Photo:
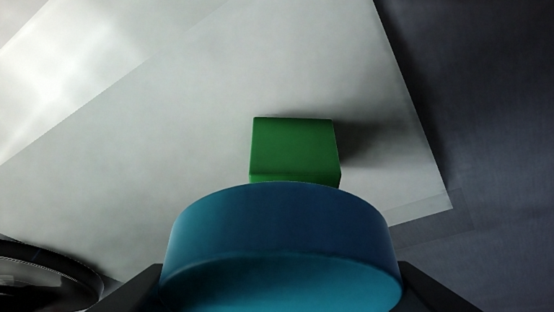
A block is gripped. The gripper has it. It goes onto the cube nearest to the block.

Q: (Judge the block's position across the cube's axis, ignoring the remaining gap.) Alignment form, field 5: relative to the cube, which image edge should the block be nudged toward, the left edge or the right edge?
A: Right edge

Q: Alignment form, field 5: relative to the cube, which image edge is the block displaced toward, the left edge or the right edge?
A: Left edge

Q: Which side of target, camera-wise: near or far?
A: Near.
